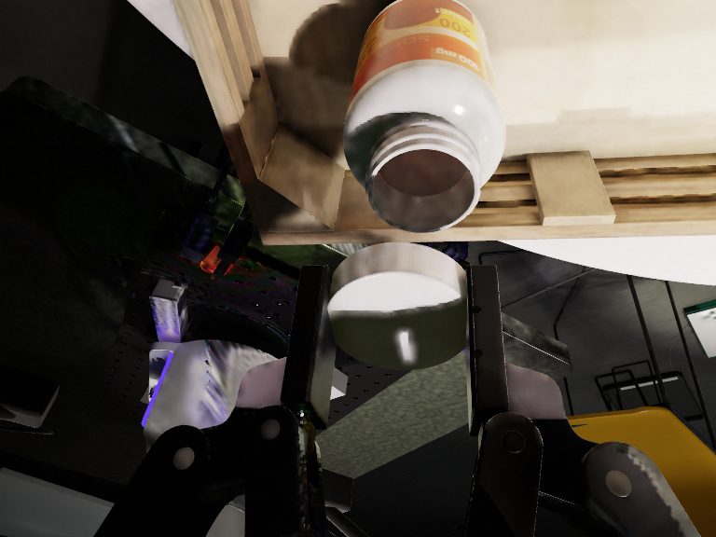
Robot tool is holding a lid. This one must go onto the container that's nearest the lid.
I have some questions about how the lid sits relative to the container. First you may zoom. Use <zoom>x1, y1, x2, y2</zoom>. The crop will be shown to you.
<zoom>240, 90, 530, 380</zoom>
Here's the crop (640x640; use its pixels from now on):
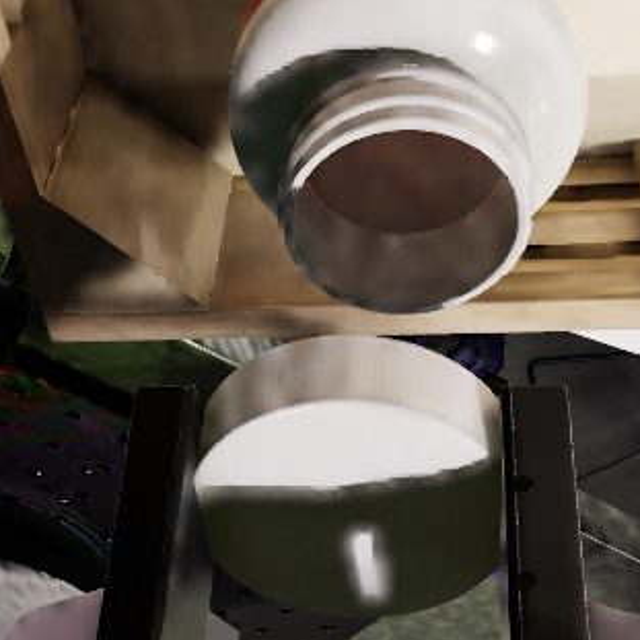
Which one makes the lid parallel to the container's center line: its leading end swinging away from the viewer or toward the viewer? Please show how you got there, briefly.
Leading end at (354, 454)
10 mm back along its center line: (350, 513)
If it were straight, that would be at (352, 518)
The difference has a component of 3.9 px toward the viewer
At about 4.93 px/mm, that's 3.9 / 4.93 = 0.8 mm
Its rear end leans asin(0.8 / 10) = 5° that way, so its leading end points away from the viewer
So: Toward
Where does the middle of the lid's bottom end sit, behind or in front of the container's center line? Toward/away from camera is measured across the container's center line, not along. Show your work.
Leading end at (354, 454), container at (405, 227)
Gap along the axis ≈ 34.3 mm
Pushed straight on, it lands at (362, 275)
Its miss has a component of 48.8 px away from the viewer
Scale that way ≈ 5.33 px/mm
Offset = 48.8 / 5.33 = 9.2 mm
So: Behind
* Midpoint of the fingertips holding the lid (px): (351, 421)
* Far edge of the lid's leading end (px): (354, 553)
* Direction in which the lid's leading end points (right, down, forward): [0.11, -0.68, 0.73]
